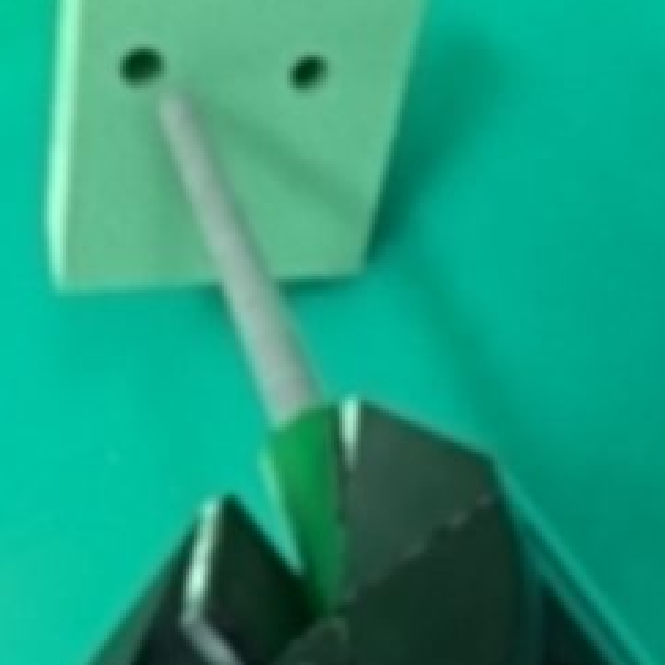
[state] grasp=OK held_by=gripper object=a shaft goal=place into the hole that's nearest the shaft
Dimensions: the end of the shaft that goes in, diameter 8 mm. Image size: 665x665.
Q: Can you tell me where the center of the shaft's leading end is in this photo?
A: (174, 99)
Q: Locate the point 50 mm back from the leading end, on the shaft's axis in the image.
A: (232, 242)
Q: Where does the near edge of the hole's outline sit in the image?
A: (134, 48)
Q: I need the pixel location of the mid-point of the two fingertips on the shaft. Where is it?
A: (349, 560)
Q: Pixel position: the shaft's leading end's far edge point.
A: (179, 110)
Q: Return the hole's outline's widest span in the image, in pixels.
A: 47 px
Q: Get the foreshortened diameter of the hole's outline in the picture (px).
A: 42 px
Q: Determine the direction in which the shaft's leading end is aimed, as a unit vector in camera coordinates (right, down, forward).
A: [-0.34, -0.52, 0.78]
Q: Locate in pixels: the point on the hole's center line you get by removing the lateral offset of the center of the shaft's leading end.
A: (151, 89)
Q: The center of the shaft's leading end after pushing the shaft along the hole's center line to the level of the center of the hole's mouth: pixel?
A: (164, 78)
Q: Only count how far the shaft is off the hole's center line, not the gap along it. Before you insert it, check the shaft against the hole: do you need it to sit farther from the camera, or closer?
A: Closer
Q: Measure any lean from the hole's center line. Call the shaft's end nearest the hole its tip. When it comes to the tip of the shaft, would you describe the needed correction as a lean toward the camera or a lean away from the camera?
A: Away
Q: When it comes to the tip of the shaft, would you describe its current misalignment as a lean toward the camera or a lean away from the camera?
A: Toward
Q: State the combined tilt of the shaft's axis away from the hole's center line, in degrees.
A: 6°
